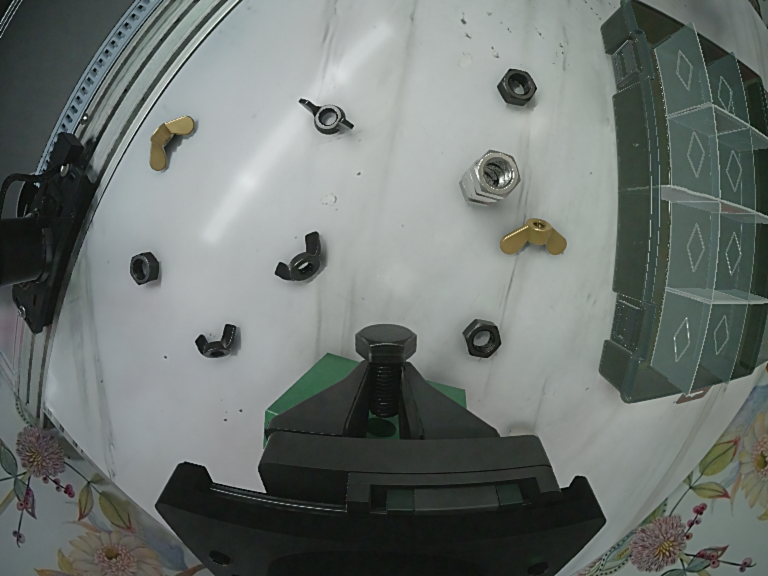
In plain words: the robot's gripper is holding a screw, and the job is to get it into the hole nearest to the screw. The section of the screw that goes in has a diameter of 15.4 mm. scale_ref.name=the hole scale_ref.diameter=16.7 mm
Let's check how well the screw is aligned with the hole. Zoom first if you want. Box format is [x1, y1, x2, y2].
[320, 290, 490, 460]
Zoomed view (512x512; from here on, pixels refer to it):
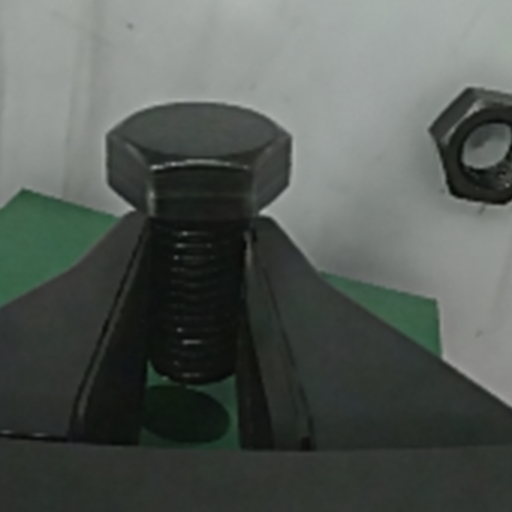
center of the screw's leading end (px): x=197, y=362
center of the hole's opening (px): x=180, y=413
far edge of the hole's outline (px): x=187, y=387
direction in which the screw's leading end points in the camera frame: [-0.01, 0.97, 0.23]
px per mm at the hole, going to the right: 6.1
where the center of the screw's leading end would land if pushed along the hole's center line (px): x=181, y=421

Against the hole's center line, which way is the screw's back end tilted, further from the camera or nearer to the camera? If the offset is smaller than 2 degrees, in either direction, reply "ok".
nearer

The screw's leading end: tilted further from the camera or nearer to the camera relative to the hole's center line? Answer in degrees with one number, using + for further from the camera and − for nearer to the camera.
+4

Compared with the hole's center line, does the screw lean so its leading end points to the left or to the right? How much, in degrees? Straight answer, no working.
right, 11 degrees

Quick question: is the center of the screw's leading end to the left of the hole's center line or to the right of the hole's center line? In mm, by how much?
0 mm

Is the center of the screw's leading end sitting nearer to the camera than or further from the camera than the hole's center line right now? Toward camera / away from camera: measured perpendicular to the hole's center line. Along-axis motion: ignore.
nearer

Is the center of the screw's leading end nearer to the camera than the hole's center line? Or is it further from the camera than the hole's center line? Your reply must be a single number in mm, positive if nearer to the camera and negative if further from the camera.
+2
